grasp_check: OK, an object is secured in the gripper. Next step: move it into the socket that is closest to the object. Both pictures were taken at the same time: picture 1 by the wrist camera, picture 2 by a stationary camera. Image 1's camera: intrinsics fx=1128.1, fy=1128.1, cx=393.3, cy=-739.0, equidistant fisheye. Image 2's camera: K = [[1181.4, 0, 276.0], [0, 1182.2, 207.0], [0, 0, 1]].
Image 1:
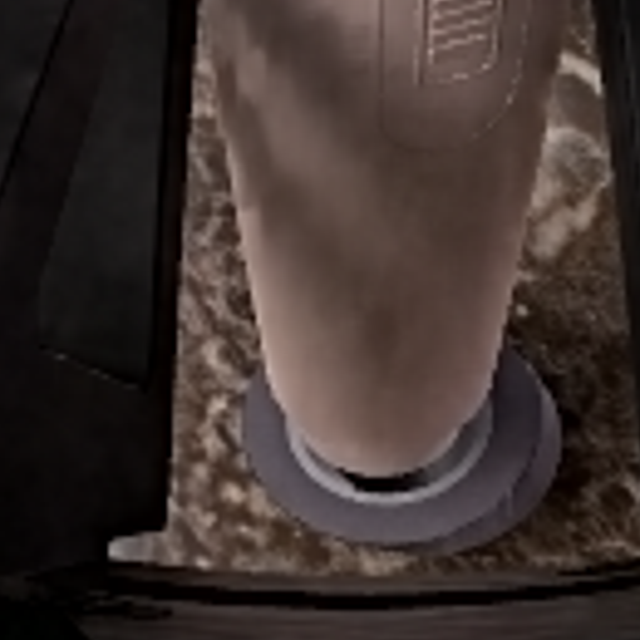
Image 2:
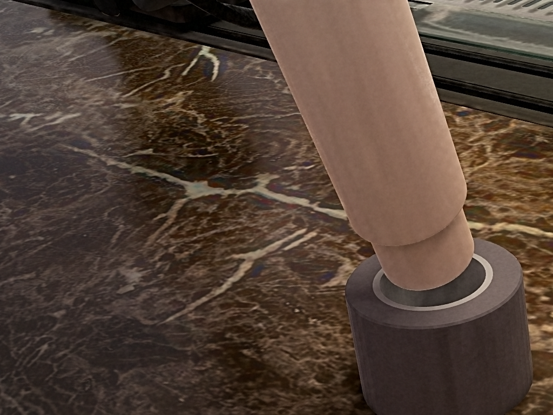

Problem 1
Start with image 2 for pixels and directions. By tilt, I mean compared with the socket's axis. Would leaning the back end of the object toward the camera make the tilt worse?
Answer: Yes
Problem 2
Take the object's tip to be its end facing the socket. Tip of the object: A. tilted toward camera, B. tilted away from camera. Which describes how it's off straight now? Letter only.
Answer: B
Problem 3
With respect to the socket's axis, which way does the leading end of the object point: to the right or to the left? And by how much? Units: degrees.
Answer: 9° right
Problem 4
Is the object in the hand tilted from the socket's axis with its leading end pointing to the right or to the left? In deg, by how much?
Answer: 9° right
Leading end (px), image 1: (379, 412)
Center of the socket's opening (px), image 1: (387, 417)
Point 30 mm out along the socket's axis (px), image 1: (341, 384)
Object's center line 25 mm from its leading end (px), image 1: (380, 353)
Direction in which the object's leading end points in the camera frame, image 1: [-0.01, 0.99, 0.16]
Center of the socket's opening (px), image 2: (432, 278)
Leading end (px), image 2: (429, 257)
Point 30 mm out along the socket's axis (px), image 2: (417, 179)
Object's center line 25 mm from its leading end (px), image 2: (403, 190)
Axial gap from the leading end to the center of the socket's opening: 6 mm
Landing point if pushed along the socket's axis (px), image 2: (431, 278)
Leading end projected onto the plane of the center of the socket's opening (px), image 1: (387, 418)
